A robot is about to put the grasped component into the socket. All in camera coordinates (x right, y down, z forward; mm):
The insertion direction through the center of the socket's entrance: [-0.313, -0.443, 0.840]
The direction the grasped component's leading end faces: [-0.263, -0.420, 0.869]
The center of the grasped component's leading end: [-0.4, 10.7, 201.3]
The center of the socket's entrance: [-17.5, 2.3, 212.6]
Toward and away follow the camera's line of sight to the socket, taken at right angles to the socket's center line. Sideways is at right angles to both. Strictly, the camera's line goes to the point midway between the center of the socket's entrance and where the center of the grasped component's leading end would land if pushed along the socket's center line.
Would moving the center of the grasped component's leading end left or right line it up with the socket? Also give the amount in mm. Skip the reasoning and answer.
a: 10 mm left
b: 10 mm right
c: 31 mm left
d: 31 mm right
a
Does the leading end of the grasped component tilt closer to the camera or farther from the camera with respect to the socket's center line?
farther
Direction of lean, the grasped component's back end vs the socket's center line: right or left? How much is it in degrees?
left, 1.9°
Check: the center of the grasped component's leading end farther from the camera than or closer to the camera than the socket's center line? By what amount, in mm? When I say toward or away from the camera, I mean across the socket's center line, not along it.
farther, 7 mm
